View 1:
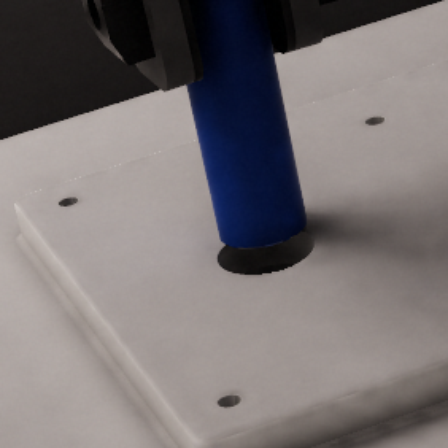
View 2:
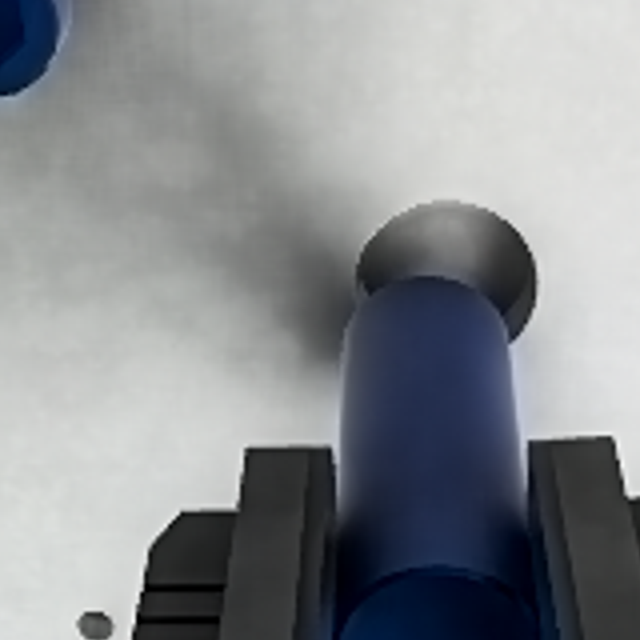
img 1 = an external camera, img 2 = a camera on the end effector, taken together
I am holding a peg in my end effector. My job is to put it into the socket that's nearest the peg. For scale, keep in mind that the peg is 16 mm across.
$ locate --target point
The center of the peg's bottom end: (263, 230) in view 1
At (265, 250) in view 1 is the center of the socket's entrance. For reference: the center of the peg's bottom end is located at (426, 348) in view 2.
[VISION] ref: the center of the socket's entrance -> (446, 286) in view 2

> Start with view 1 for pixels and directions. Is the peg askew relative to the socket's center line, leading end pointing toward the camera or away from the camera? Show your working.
If it were straight, the peg would be seen about 64° from end-on
It's seen about 68° from end-on
Its tail end leans 68 - 64 = 4° away from the camera, so its leading end points toward the camera
=> Toward

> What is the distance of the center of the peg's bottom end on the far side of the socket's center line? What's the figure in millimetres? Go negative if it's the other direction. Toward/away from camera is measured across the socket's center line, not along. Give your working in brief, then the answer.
View 1: leading end at (263, 230), socket at (265, 250)
View 2: leading end at (426, 348), socket at (446, 286)
Let g be the gap along the axis, d the offset away from view 1's camera, and s the offset to the right in view 1
s ≈ 0.3 mm
In view 1 it looks 3.5 mm out along the axis: 0.9 g + 0.45 d = 3.5
In view 2 it looks 5.8 mm out along the axis: 0.39 g + 0.88 d - 0.28 s = 5.8
Solving: g = 0.7 mm, d = 6.4 mm
=> 6.4

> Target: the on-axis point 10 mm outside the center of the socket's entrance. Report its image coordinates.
(256, 200)

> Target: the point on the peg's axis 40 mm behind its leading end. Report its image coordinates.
(219, 20)

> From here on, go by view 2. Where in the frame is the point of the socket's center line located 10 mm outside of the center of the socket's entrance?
(449, 329)

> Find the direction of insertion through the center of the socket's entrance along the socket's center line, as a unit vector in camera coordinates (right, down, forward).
[-0.08, -0.30, 0.95]

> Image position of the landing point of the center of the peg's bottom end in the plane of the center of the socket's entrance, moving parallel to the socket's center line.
(426, 345)

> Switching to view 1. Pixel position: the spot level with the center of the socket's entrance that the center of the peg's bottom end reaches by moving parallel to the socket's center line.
(264, 234)
